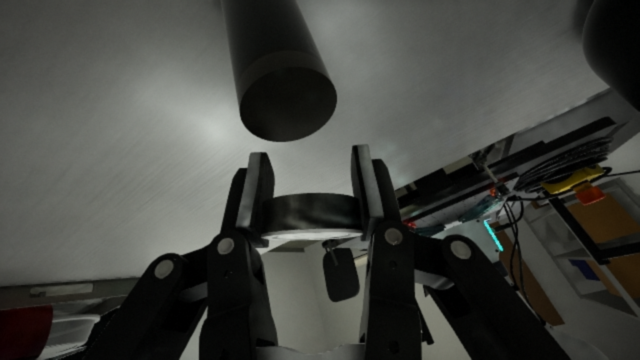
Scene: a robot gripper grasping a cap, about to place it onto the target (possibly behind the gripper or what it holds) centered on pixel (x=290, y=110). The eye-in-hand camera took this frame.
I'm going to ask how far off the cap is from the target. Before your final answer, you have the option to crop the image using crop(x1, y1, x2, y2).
crop(150, 20, 410, 280)
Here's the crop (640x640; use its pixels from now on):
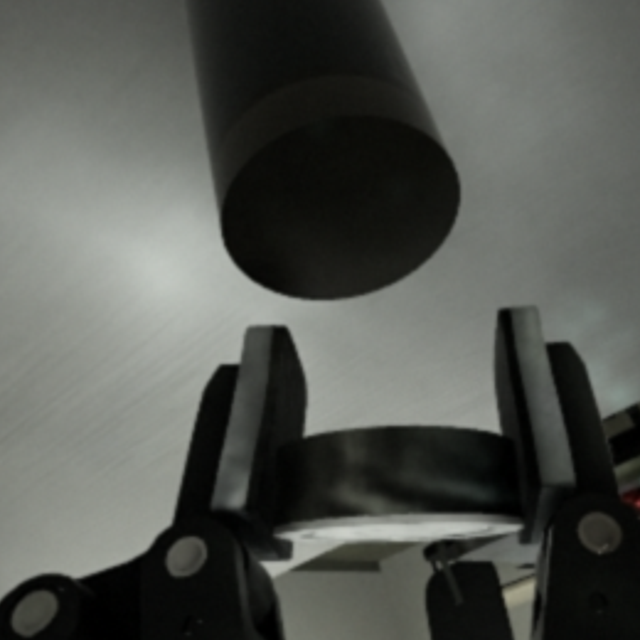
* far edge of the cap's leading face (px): (408, 474)
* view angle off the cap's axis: 79 deg

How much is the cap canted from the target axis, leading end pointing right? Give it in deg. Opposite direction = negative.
14
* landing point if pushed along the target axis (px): (350, 292)
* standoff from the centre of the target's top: 35.3 mm
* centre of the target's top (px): (346, 223)
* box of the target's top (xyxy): [221, 116, 459, 300]

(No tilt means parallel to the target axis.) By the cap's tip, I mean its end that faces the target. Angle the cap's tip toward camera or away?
away
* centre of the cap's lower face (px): (397, 455)
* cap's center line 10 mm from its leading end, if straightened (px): (413, 511)
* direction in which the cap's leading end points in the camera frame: [-0.04, -0.95, 0.30]

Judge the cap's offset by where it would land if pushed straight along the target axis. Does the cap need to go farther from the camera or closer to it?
Closer to the camera, by 18.3 mm.

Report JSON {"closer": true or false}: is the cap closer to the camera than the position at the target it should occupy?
{"closer": false}
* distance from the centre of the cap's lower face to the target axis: 18.5 mm
